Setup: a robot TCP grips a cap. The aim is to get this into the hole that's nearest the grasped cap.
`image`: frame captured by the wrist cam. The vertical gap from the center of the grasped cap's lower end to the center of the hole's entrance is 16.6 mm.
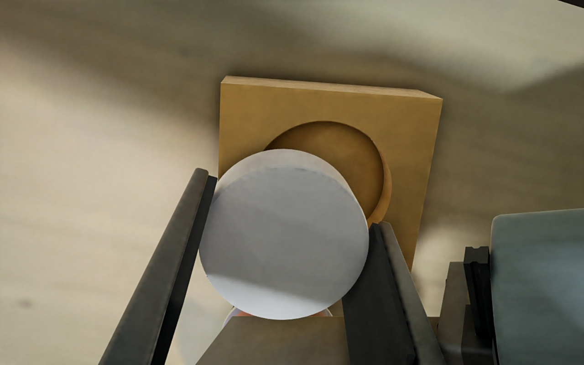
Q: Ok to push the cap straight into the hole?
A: No. Shift the cap 16.3 mm right and 1.1 mm towards the camera. Then push it straight in.
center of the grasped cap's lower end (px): (282, 222)
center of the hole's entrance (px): (321, 191)
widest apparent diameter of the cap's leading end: 151 px
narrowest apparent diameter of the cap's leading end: 138 px
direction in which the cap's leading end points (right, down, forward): [-0.06, -0.32, 0.95]
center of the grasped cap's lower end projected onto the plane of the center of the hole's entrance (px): (280, 204)
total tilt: 0°
